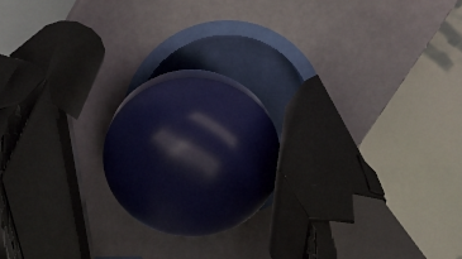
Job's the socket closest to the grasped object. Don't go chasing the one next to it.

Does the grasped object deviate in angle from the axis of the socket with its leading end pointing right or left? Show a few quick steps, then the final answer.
Leading end at [191, 145]
10 mm back along its center line: [191, 171]
If it were straight, that would be at [195, 163]
The difference has a component of 5.8 px left
At about 6.07 px/mm, that's 5.8 / 6.07 = 1.0 mm
Its rear end leans asin(1.0 / 10) = 6° that way, so its leading end points right
So: right
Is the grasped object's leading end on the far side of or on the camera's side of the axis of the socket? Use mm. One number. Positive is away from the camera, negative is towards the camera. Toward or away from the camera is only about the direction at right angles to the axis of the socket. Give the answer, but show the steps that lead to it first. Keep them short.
Leading end at [191, 145], socket at [225, 122]
Gap along the axis ≈ 6.1 mm
Pushed straight in, it lands at [189, 135]
Its miss has a component of 2.1 px away from the camera
Scale that way ≈ 5.19 px/mm
Offset = 2.1 / 5.19 = 0.4 mm
So: 0.4
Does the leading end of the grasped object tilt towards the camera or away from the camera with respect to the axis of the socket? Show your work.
If it were straight, the grasped object would be seen about 18° from end-on
It's seen about 25° from end-on
Its rear end leans 25 - 18 = 7° away from the camera, so its leading end points towards the camera
So: towards
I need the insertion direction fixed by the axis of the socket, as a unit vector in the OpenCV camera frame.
[-0.07, -0.30, 0.95]
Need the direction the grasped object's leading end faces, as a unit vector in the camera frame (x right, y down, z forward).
[0.00, -0.42, 0.91]
